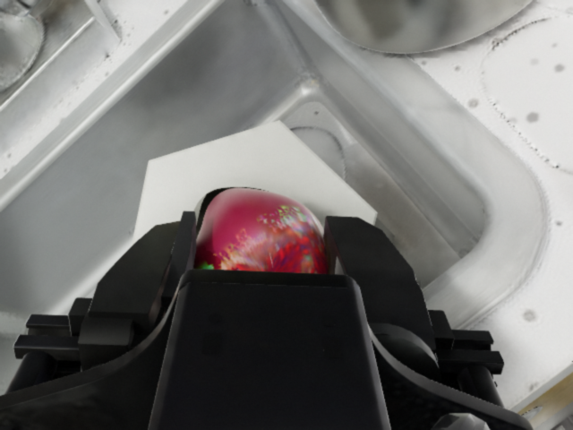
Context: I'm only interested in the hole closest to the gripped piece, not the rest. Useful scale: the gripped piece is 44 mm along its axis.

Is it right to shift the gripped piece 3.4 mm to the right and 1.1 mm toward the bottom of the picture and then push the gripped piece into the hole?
No. That move goes the wrong way. Move the gripped piece 3.4 mm to the left and 1.1 mm toward the bottom of the picture. Then guide it straight in.

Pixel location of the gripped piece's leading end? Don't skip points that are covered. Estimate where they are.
(260,250)

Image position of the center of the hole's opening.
(249,252)

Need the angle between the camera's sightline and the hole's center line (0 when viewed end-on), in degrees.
11 degrees

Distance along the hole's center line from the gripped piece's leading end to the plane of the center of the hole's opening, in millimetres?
Can't tell exactly when looking along the axis: probably 0 to 14 mm. A side view would settle it.

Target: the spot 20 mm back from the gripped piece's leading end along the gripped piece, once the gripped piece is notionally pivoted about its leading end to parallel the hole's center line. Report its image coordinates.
(259,264)

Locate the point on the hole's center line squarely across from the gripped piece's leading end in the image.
(249,253)

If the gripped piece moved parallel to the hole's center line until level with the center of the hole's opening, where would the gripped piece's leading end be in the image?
(260,248)
